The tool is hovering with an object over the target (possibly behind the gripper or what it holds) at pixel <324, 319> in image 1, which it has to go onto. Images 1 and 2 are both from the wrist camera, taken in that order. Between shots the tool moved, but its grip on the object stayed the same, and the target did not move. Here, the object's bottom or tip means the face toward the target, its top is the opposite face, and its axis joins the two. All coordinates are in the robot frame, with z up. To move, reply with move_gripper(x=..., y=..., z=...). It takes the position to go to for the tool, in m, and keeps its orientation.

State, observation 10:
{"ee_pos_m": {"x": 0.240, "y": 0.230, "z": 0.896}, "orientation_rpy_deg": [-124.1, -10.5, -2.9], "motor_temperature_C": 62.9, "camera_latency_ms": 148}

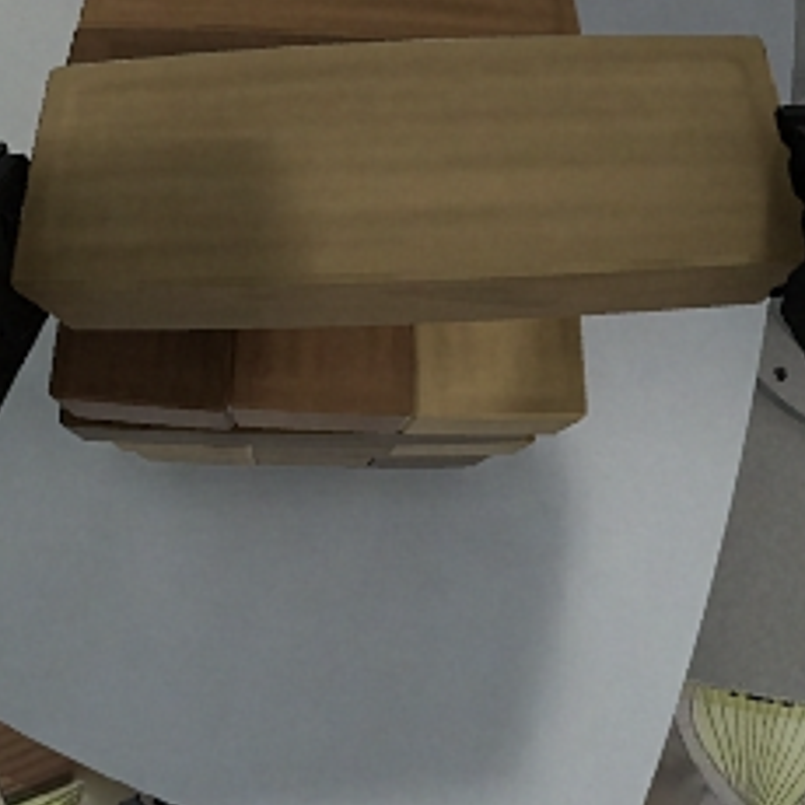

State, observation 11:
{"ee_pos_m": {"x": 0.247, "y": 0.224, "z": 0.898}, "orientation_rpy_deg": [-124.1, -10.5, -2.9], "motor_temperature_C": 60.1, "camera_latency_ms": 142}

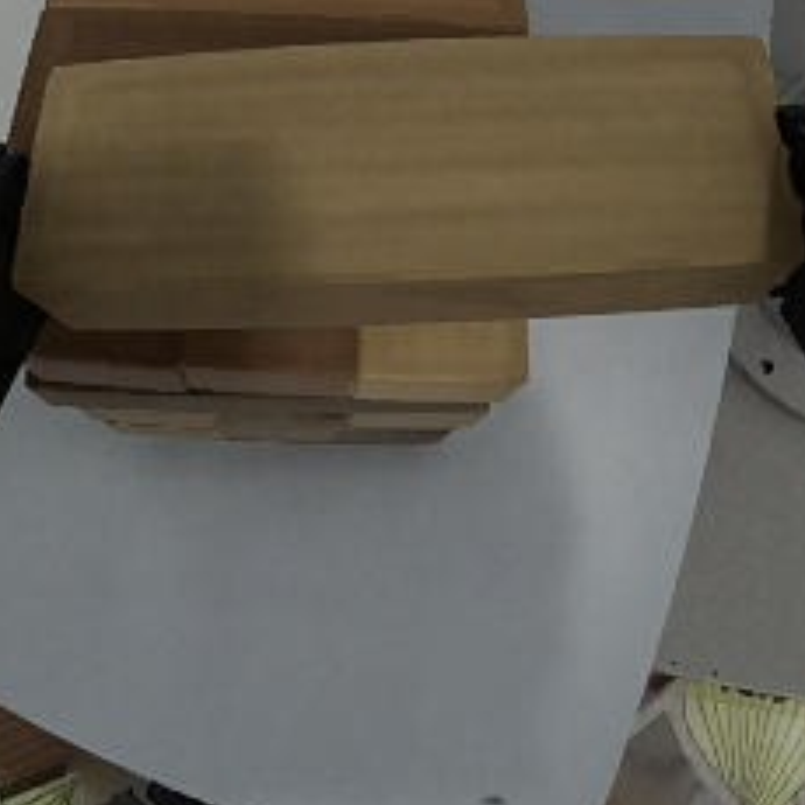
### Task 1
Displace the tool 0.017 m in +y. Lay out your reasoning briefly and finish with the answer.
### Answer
Now at {"x": 0.247, "y": 0.224, "z": 0.898}
Move by {"x": 0.000, "y": 0.017, "z": 0.000}
x: 0.247 + 0.000 = 0.247
y: 0.224 + 0.017 = 0.241
z: 0.898 + 0.000 = 0.898
=> move_gripper(x=0.247, y=0.241, z=0.898)
